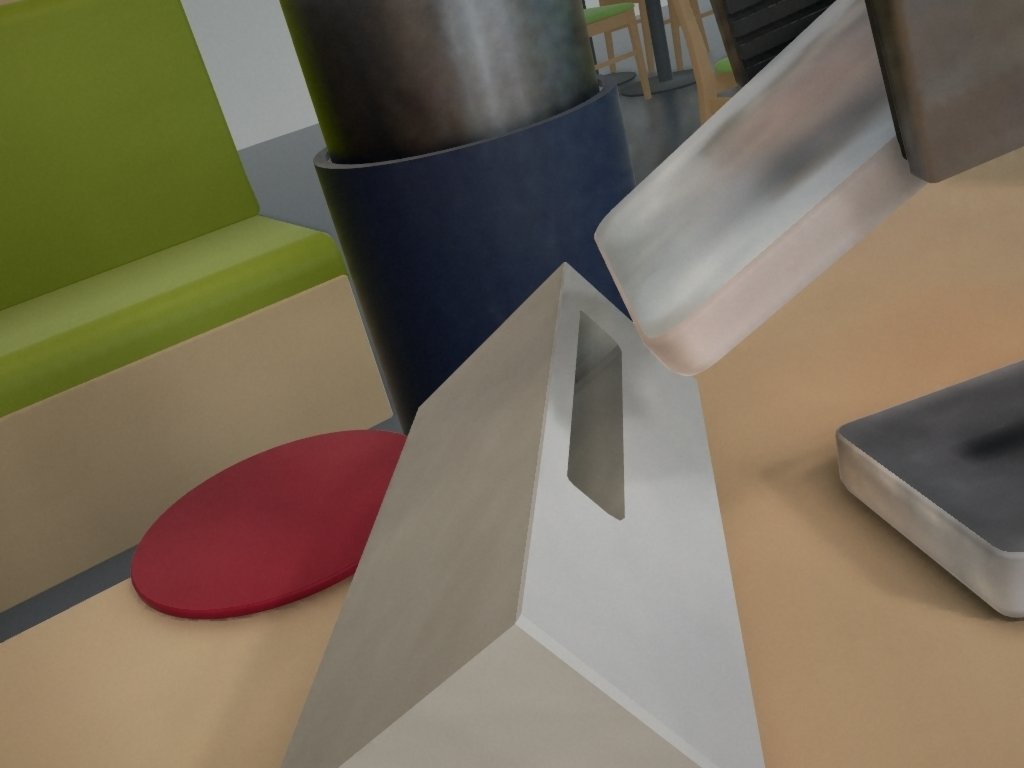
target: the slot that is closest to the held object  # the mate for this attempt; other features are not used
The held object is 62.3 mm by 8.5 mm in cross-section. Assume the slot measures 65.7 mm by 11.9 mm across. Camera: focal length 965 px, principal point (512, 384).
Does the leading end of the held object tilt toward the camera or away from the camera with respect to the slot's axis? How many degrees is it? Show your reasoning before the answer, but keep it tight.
If it were straight, the held object would be seen about 76° from end-on
It's seen about 84° from end-on
Its tail end leans 84 - 76 = 8° away from the camera, so its leading end points toward the camera
Final answer: Toward, 8 degrees
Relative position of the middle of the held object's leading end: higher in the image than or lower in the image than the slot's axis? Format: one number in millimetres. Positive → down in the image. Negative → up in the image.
-9.4
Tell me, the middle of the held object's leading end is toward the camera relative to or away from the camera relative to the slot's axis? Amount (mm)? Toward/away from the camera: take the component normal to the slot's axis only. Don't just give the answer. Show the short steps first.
Leading end at (628, 298), slot at (599, 400)
Gap along the axis ≈ 18.1 mm
Pushed straight in, it lands at (552, 369)
Its miss has a component of 12.6 px toward the camera
Scale that way ≈ 1.98 px/mm
Offset = 12.6 / 1.98 = 6.4 mm
Final answer: Toward, 6.4 mm
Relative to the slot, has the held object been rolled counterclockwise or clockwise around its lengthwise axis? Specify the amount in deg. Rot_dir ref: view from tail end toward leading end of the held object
Counterclockwise, 5 degrees
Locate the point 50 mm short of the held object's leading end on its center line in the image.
(876, 75)
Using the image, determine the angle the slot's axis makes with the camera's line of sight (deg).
70 degrees
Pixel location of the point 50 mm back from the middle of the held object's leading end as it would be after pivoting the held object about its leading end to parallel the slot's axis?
(876, 64)
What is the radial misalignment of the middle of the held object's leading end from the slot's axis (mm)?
11.4 mm
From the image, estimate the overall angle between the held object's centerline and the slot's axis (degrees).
8 degrees
